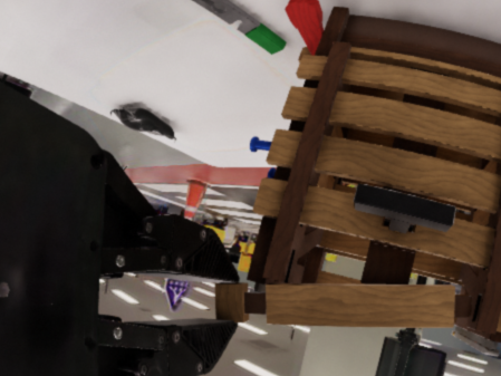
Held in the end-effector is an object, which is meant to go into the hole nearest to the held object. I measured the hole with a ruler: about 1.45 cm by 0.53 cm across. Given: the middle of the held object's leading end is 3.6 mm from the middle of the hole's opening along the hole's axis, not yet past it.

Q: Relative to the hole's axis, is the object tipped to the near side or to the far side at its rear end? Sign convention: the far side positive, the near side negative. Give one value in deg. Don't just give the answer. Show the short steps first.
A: If it were straight, the object would be seen about 75° from end-on
It's seen about 74° from end-on
Its rear end leans 75 - 74 = 1° to the near side, so its leading end points to the far side
=> -1
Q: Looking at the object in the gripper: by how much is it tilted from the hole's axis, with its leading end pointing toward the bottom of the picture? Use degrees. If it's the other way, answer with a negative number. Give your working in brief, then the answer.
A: Leading end at (471, 305)
50 mm back along its center line: (379, 305)
If it were straight, that would be at (382, 284)
The difference has a component of 21.4 px toward the bottom of the picture
At about 1.88 px/mm, that's 21.4 / 1.88 = 11.4 mm
Its rear end leans asin(11.4 / 50) = 13° that way, so its leading end points toward the top of the picture
=> -13
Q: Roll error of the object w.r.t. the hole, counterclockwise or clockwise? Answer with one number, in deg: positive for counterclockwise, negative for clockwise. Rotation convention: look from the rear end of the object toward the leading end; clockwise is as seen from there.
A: -6
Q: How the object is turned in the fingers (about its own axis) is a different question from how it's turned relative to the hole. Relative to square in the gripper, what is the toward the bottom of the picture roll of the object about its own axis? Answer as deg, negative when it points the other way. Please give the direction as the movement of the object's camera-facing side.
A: 8
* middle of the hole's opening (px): (476, 307)
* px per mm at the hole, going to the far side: 0.5
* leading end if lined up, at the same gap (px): (470, 306)
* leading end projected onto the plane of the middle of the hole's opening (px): (477, 307)
